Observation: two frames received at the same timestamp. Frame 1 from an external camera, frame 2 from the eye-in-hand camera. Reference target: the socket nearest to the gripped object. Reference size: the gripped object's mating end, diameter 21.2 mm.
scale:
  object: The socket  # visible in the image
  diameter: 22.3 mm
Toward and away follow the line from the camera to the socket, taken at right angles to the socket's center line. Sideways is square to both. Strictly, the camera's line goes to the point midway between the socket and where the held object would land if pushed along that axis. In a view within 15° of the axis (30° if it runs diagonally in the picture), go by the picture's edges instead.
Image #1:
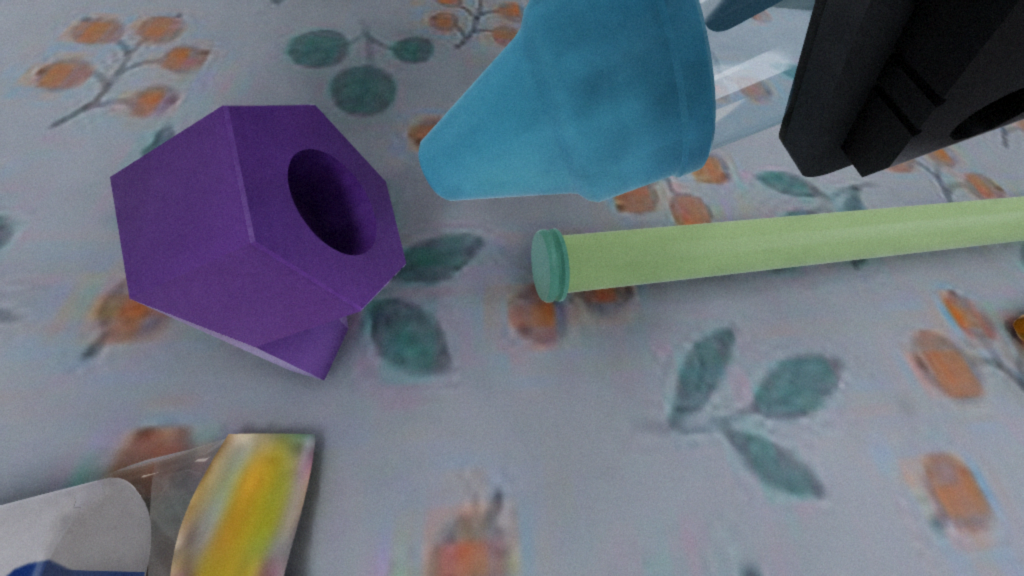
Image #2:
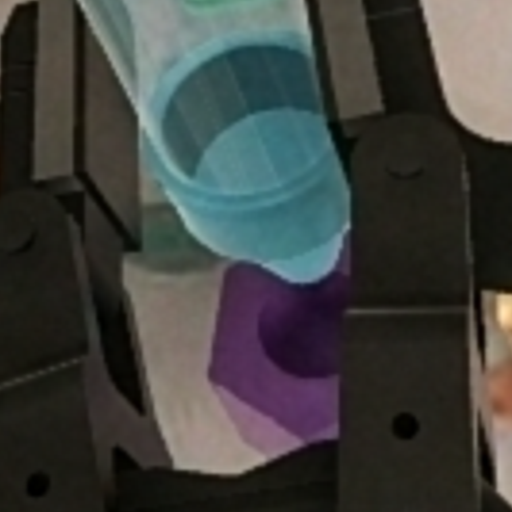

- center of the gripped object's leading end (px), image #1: (434, 172)
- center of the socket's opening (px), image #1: (338, 203)
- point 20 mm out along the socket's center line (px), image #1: (420, 165)
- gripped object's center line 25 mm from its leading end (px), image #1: (562, 112)
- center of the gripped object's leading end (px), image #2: (306, 255)
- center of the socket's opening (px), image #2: (316, 322)
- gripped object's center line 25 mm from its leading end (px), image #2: (274, 176)
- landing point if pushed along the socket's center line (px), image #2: (329, 317)
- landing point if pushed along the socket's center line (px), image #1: (339, 214)
